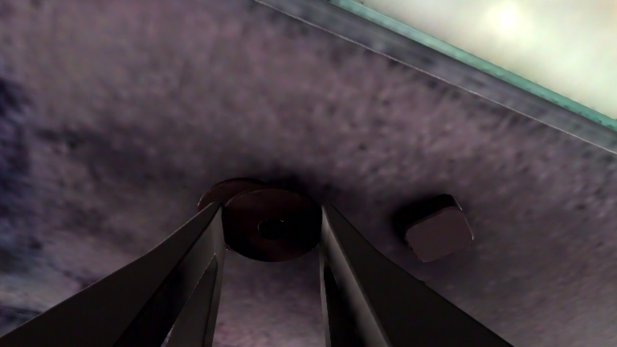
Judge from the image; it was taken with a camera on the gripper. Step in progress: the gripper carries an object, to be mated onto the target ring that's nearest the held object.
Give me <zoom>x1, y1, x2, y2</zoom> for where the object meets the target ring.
<zoom>140, 90, 380, 330</zoom>
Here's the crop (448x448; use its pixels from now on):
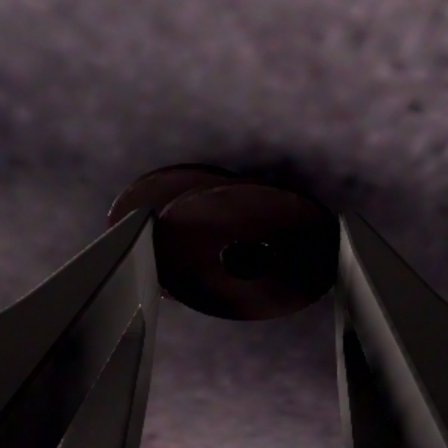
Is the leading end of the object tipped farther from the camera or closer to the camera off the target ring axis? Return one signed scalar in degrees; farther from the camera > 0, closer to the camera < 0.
-5
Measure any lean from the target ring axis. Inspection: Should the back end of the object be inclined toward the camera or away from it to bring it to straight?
The back end should be inclined 5° toward the camera.
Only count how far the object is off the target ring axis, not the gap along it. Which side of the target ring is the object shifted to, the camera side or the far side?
The camera side, 7.8 mm.
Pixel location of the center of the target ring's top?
(194,242)
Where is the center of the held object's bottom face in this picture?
(248,249)
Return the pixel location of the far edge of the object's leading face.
(240,311)
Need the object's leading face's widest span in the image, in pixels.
195
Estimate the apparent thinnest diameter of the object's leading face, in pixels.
135
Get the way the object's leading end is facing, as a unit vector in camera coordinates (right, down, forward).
[-0.04, -0.63, 0.78]
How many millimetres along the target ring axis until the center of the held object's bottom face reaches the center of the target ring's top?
9.9 mm
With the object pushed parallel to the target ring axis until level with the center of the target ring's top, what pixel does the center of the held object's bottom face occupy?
(249,209)
